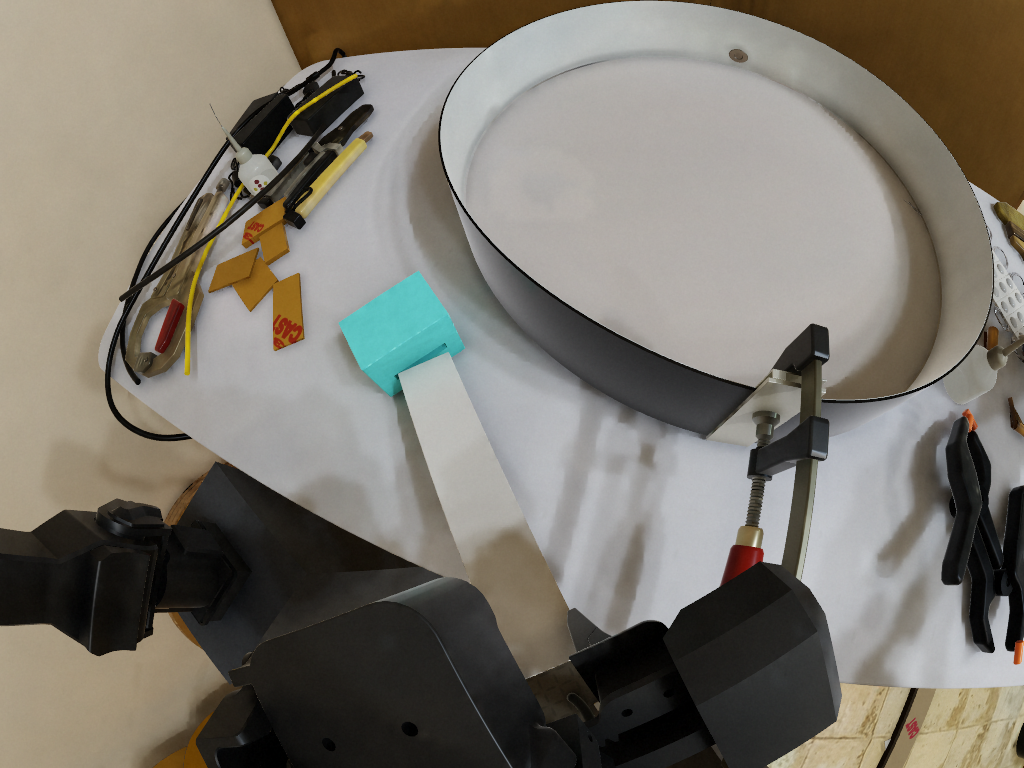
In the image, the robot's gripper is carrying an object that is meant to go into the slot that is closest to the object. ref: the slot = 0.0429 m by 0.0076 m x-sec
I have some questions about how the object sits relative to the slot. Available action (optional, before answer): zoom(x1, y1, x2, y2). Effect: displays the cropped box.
zoom(300, 260, 570, 530)
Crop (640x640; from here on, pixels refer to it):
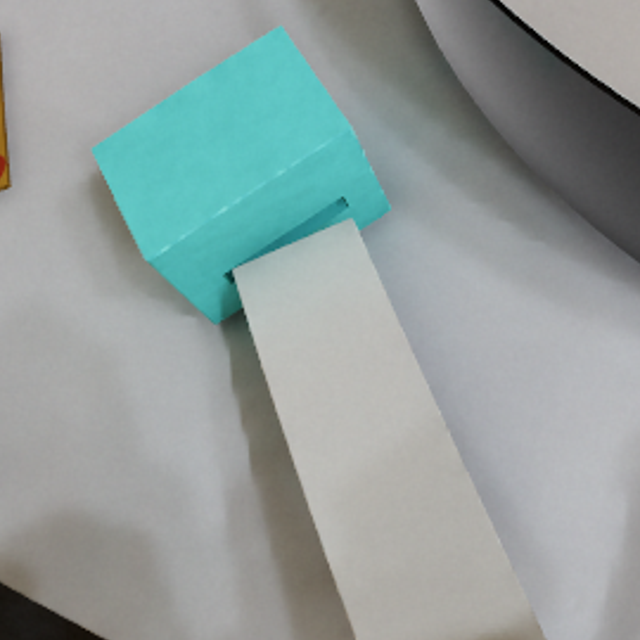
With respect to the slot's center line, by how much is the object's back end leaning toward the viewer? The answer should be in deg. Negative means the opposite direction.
+16
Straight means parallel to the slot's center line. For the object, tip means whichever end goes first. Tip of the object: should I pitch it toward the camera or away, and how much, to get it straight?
Toward, 16°
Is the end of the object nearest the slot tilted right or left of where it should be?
right
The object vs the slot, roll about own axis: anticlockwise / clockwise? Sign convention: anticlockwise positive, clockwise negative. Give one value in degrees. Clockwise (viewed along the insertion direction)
-7
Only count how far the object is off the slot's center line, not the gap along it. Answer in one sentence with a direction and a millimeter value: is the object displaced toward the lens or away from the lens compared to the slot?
It is displaced 5.7 mm toward the lens.
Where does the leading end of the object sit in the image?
(292, 245)
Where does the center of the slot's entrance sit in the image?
(286, 240)
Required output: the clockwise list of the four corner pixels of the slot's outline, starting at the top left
(222, 275), (343, 196), (349, 207), (231, 284)
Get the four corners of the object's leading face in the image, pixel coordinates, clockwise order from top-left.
(230, 267), (352, 216), (354, 223), (234, 273)
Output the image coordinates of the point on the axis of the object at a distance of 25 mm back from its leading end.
(315, 304)
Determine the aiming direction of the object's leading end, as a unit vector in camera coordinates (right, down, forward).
[-0.38, -0.68, 0.62]
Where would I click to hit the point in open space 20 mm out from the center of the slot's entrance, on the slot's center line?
(317, 291)
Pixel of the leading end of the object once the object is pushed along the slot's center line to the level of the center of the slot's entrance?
(283, 230)
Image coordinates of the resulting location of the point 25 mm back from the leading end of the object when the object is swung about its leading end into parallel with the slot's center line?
(333, 310)
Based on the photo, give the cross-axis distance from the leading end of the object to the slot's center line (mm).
5.8
